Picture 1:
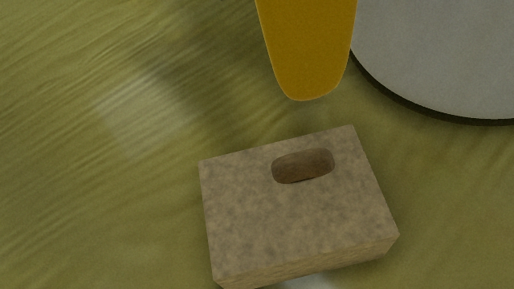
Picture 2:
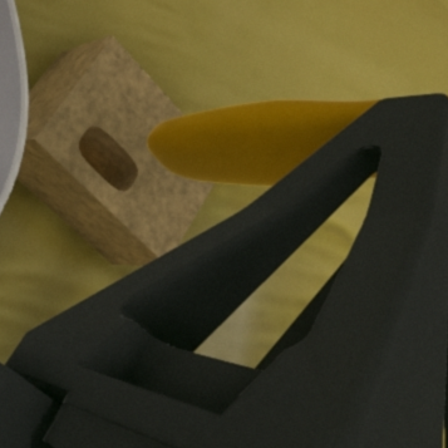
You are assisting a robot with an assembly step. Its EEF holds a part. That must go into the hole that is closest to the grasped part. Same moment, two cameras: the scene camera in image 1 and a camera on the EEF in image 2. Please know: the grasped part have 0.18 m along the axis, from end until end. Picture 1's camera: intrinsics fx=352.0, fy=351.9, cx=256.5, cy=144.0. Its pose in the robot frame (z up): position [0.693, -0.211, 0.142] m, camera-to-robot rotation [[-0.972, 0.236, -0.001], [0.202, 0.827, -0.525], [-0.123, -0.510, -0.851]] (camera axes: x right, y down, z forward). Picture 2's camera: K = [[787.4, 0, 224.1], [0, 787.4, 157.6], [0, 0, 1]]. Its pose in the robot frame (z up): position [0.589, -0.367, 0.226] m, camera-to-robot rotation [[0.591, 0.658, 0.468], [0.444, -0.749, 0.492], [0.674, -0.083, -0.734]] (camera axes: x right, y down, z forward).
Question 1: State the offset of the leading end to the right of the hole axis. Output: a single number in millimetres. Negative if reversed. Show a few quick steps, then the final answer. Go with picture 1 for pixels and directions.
Leading end at [311, 93], hole at [302, 165]
Gap along the axis ≈ 32.7 mm
Pushed straight in, it lands at [310, 151]
Its miss has a component of 8.1 px to the right
Scale that way ≈ 2.82 px/mm
Offset = 8.1 / 2.82 = 2.9 mm
Final answer: 2.9
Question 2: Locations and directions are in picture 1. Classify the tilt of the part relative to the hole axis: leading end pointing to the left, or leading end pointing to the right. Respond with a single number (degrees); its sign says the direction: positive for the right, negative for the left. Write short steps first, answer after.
Leading end at [311, 93]
20 mm back along its center line: [308, 37]
If it were straight, that would be at [312, 39]
The difference has a component of 3.4 px to the left
At about 4.32 px/mm, that's 3.4 / 4.32 = 0.8 mm
Its back end leans asin(0.8 / 20) = 2° that way, so its leading end points to the right
Final answer: 2
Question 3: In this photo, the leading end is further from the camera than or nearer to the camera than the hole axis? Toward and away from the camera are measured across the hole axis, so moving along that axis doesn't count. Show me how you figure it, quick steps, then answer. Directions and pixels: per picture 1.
Picture 1: leading end at [311, 93], hole at [302, 165]
Picture 2: leading end at [159, 151], hole at [109, 159]
Let g be the gap along the axis, d the offset away from picture 1's camera, and s the offset to the right in picture 1
s ≈ 2.9 mm
In picture 1 it looks 20.1 mm out along the axis: 0.46 g + 0.89 d - 0.02 s = 20.1
In picture 2 it looks 13.2 mm out along the axis: 0.57 g - 0.74 d - 0.37 s = 13.2
Solving: g = 32.6 mm, d = 5.8 mm
Final answer: Further
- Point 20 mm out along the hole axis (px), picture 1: [301, 135]
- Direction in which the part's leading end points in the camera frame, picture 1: [0.16, 0.54, 0.83]
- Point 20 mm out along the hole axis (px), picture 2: [149, 153]
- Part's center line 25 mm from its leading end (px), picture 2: [223, 148]
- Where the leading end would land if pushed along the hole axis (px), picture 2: [90, 161]
